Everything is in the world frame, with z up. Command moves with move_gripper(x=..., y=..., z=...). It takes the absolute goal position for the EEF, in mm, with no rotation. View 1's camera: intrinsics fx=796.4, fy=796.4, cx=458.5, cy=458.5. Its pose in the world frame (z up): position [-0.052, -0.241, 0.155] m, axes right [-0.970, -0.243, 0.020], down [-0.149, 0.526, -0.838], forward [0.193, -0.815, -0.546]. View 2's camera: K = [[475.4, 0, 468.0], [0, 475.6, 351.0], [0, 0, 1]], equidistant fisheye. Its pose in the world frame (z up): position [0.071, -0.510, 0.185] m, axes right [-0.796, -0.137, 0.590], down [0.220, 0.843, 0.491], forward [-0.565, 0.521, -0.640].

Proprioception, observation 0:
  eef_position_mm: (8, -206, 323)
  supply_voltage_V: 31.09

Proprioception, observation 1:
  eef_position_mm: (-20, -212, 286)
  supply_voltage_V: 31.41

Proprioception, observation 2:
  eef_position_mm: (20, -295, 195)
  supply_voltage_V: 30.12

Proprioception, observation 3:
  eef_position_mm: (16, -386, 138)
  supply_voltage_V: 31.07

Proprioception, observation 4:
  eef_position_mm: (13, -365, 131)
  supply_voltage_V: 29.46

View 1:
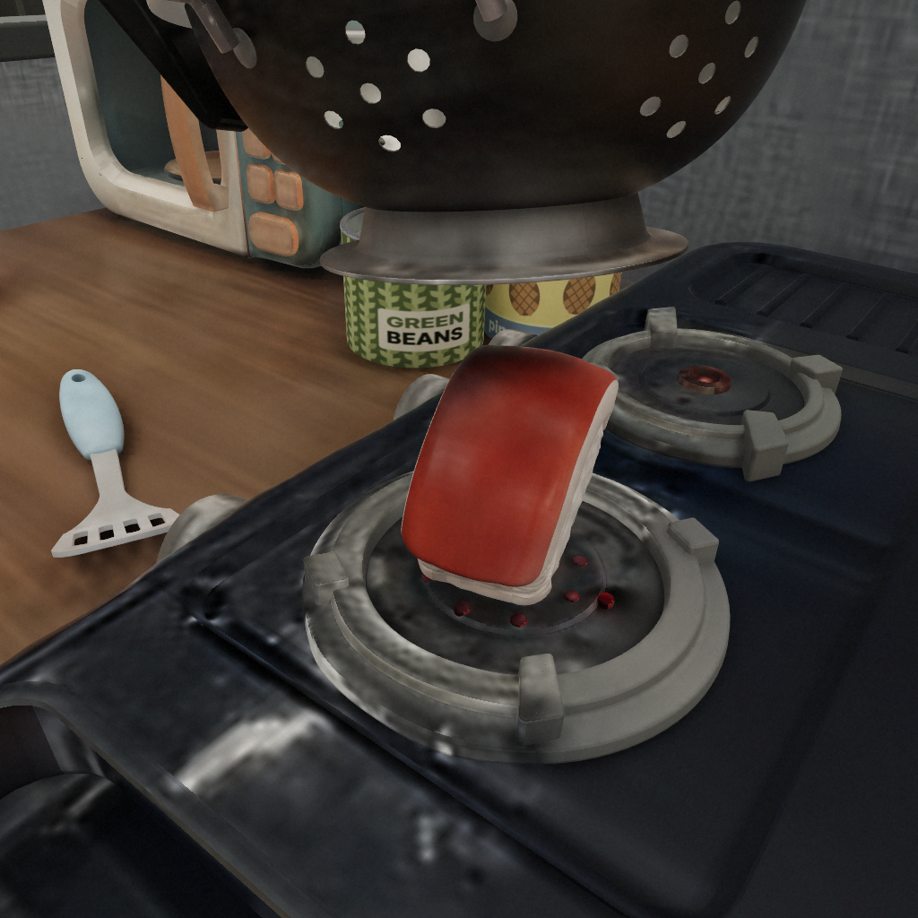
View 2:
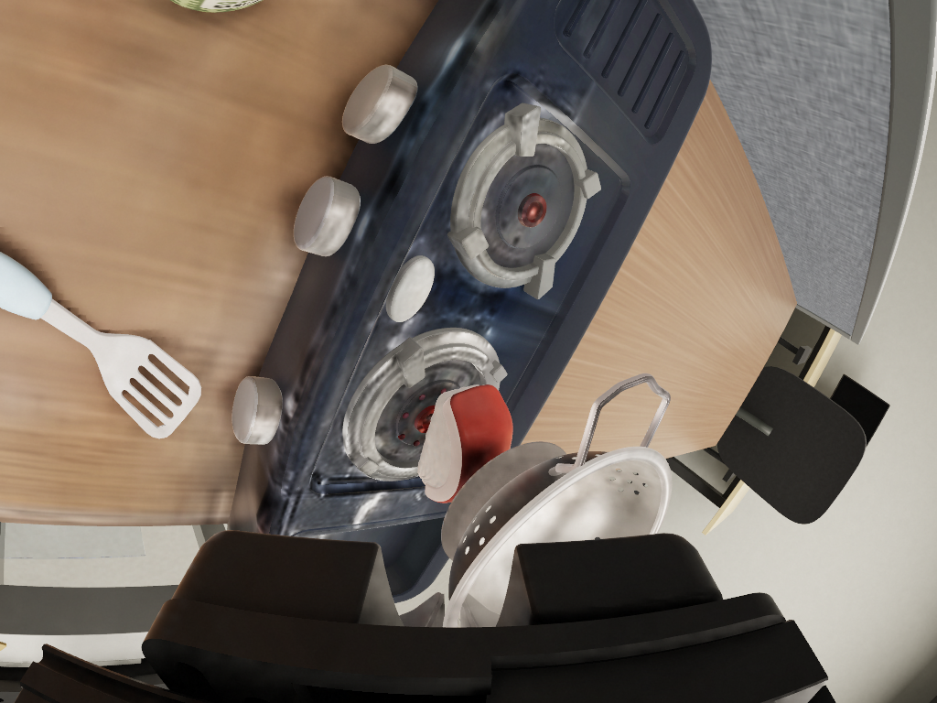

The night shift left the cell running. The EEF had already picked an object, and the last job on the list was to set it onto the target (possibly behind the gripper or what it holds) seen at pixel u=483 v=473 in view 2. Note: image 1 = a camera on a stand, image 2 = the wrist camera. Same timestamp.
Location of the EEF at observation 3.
(16, -386, 138)

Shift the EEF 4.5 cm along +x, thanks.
move_gripper(x=58, y=-365, z=131)
